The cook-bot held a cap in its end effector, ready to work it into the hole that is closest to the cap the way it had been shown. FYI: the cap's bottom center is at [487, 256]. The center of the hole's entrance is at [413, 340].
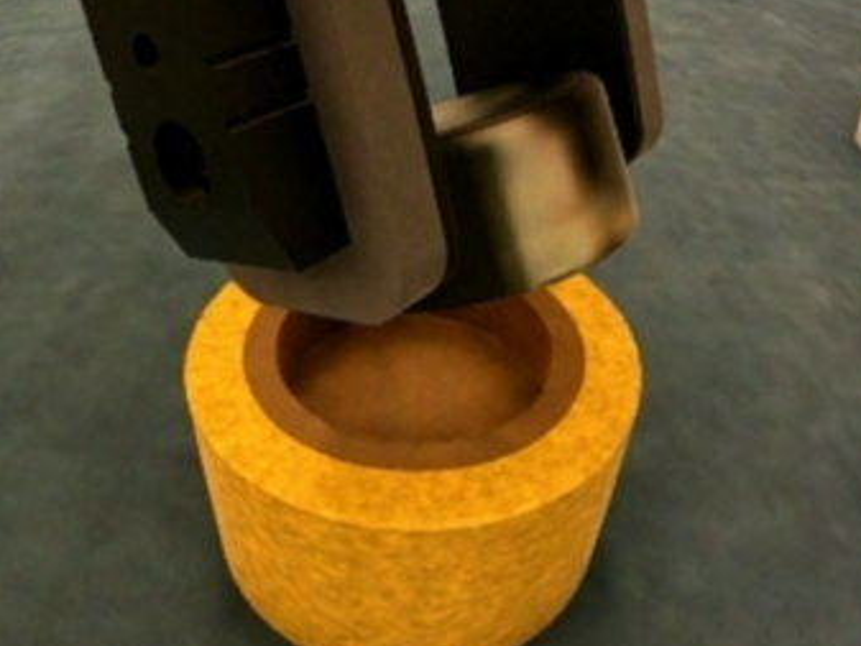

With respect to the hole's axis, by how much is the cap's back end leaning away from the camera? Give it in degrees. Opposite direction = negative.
17.6
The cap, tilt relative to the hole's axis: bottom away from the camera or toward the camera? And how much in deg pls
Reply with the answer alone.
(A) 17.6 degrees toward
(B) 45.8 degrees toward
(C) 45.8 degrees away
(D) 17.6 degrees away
A
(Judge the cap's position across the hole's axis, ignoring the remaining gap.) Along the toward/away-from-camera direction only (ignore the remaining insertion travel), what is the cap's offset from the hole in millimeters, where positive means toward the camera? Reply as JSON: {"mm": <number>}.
{"mm": 5.5}
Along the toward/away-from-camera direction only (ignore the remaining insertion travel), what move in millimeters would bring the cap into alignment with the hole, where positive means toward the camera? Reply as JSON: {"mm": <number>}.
{"mm": -5.5}
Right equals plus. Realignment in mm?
-7.3 mm
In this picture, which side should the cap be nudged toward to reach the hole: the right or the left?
It should be nudged toward the left.
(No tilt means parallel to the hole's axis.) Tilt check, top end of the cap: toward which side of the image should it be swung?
Right
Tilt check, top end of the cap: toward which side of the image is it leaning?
Left
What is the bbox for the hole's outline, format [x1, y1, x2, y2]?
[275, 260, 553, 442]
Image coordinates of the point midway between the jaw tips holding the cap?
[457, 147]
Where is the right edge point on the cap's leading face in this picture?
[636, 212]
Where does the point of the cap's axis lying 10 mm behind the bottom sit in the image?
[455, 158]
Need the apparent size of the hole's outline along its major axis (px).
278
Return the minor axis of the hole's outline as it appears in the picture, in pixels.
181
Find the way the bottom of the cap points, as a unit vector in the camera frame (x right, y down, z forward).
[0.35, 0.89, 0.30]
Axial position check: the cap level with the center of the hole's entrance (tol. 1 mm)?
No
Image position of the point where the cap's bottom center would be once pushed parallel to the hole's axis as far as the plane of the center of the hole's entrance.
[477, 376]
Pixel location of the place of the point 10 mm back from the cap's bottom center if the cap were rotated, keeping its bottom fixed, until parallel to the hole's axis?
[494, 164]
